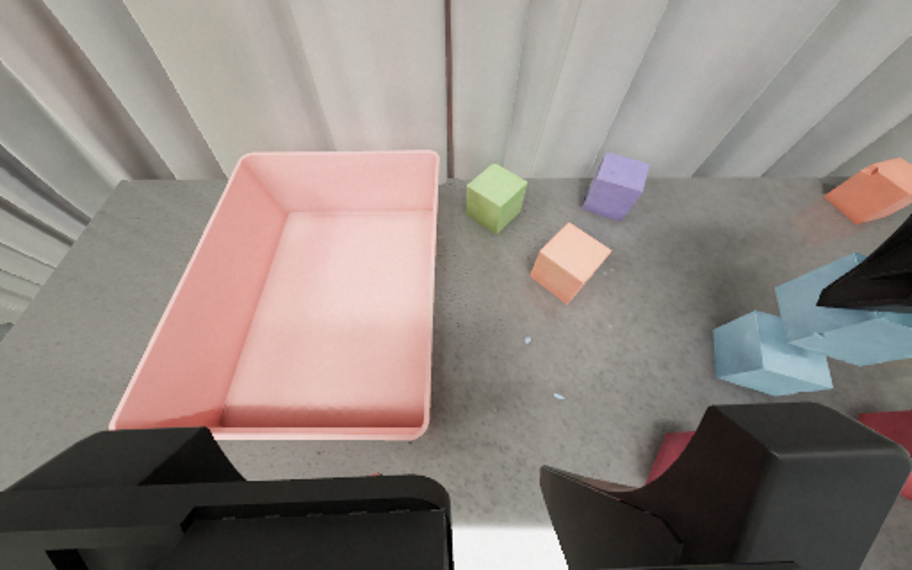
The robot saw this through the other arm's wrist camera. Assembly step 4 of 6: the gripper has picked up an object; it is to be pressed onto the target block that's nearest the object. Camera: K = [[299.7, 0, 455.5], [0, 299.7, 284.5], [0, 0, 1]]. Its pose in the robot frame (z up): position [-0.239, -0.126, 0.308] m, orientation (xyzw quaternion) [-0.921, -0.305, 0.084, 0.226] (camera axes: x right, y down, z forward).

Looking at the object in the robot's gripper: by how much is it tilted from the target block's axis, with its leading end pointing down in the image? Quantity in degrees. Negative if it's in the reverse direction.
-2
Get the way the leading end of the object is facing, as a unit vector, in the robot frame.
[-0.07, -0.05, -1.00]
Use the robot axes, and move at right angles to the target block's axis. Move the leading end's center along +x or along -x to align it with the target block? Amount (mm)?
+x, 11.1 mm
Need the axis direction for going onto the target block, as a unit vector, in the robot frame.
[0.00, 0.00, -1.00]
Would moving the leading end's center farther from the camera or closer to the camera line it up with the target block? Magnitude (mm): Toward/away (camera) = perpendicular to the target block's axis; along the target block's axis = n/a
Farther, 2.1 mm
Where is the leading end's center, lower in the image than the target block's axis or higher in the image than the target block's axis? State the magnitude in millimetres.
Higher, 12.4 mm
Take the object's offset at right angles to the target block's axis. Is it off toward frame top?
Yes
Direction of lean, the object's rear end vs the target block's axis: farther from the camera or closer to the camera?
Farther
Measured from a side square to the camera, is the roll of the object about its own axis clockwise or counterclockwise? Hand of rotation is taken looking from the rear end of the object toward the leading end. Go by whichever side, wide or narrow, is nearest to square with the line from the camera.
Clockwise
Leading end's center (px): (814, 324)
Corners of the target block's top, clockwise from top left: (755, 310), (819, 326), (834, 389), (763, 369)
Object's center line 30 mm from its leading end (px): (855, 312)
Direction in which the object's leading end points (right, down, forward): [-0.07, 0.46, 0.88]
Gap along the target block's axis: 32.2 mm
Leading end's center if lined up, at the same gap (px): (827, 336)
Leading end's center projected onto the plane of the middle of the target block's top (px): (781, 336)
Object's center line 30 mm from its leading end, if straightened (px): (852, 312)
